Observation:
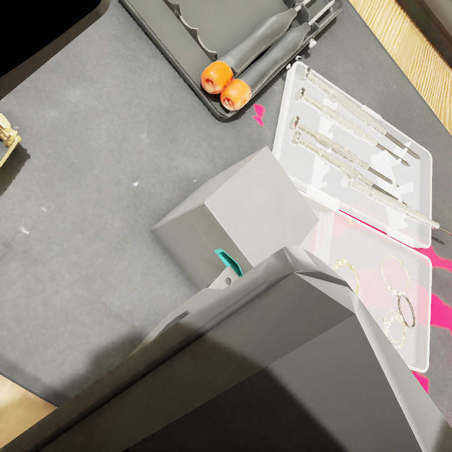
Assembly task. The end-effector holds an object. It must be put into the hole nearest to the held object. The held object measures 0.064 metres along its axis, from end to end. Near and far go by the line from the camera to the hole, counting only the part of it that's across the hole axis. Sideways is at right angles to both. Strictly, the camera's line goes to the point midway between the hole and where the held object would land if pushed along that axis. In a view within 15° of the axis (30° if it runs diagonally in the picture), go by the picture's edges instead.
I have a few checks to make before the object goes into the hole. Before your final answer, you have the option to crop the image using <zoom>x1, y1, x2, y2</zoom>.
<zoom>200, 230, 300, 330</zoom>
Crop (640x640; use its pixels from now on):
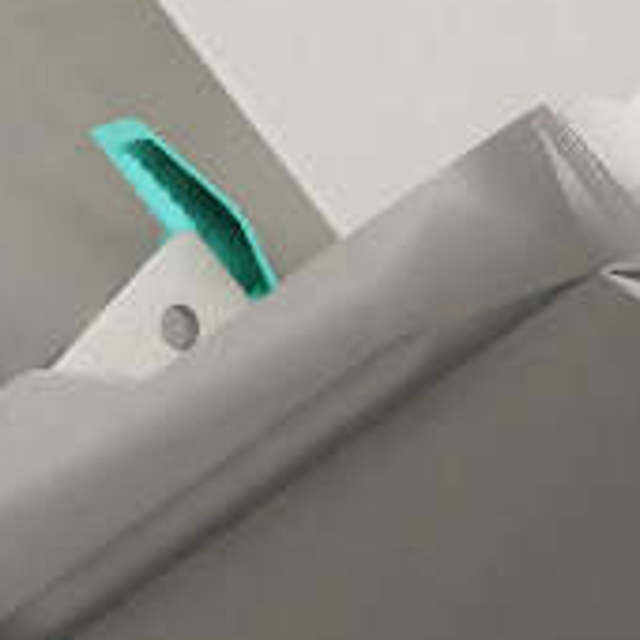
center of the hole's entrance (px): [203, 222]
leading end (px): [224, 270]
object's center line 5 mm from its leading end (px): [163, 339]
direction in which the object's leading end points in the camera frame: [0.59, -0.60, 0.54]
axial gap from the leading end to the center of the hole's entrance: 1.4 mm
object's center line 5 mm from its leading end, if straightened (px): [162, 339]
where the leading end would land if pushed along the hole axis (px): [240, 252]
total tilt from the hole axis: 0°
